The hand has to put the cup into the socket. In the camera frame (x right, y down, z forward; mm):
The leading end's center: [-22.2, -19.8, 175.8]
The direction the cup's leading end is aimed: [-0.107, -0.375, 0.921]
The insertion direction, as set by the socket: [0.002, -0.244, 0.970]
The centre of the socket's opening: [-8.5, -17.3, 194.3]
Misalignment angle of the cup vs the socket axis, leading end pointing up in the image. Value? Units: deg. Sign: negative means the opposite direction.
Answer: 8
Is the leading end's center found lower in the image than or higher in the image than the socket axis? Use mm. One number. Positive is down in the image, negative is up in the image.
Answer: -6.9
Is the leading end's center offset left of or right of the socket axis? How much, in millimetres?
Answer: left, 13.6 mm
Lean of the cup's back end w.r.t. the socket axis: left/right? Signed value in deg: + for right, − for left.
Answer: 6
